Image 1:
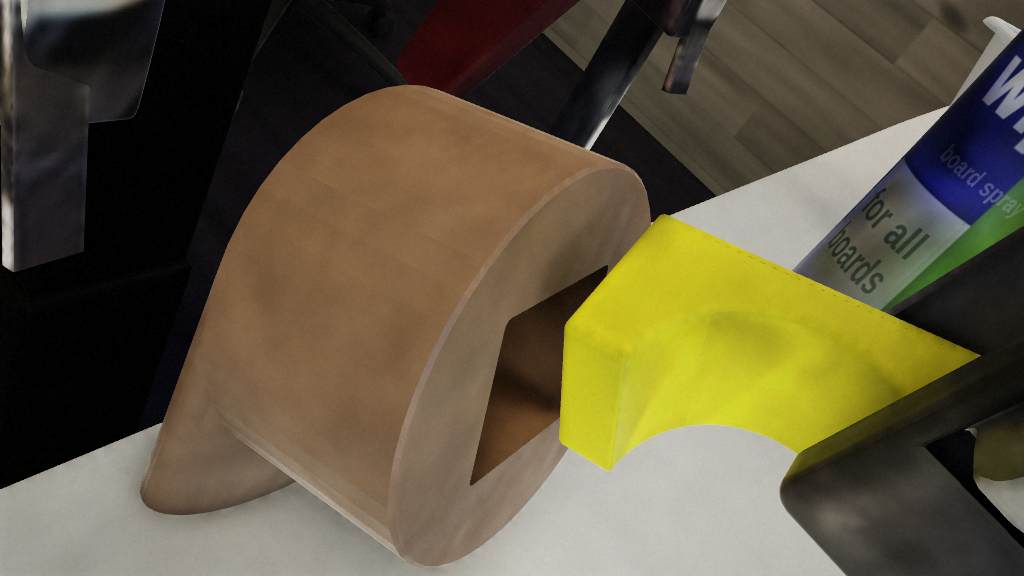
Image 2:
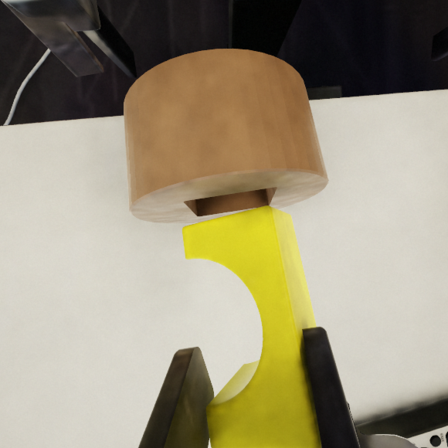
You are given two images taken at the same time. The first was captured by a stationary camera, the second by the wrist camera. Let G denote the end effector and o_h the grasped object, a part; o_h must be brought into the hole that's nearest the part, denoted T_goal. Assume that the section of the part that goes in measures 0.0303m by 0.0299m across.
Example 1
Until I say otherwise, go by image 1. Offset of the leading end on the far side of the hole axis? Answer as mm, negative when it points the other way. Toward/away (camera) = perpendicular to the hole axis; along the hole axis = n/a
-5.0
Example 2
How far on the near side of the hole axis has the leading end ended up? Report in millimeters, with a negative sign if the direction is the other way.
5.0
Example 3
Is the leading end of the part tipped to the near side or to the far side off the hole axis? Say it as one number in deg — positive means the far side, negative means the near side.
-1
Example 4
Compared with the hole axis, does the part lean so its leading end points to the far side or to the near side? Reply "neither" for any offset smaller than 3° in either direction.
neither
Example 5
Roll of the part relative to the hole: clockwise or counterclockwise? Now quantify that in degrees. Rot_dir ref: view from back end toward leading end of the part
Counterclockwise, 22°
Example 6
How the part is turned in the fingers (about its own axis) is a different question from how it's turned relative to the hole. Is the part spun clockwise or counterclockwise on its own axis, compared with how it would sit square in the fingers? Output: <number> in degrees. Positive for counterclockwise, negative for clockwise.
12
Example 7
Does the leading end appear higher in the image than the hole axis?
Yes
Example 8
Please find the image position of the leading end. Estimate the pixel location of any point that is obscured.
(607, 327)
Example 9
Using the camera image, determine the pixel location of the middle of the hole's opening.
(541, 372)
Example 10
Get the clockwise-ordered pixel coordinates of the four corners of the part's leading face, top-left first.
(662, 208), (642, 330), (554, 442), (560, 323)
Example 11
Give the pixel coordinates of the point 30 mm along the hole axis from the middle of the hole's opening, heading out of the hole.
(699, 459)
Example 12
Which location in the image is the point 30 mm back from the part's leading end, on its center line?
(782, 416)
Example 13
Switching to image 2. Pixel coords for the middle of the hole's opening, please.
(232, 203)
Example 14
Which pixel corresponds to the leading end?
(241, 218)
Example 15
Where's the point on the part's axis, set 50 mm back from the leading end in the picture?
(269, 381)
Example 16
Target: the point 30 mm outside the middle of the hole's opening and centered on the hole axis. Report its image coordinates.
(244, 282)
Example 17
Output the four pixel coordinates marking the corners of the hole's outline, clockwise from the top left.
(182, 201), (278, 186), (269, 205), (197, 217)
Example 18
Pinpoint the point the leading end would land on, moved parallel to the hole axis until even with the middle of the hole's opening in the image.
(237, 195)
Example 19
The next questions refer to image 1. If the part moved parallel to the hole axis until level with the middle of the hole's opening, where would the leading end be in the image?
(564, 306)
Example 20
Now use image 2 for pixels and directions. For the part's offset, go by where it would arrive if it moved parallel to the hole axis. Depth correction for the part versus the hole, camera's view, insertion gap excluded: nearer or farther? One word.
farther
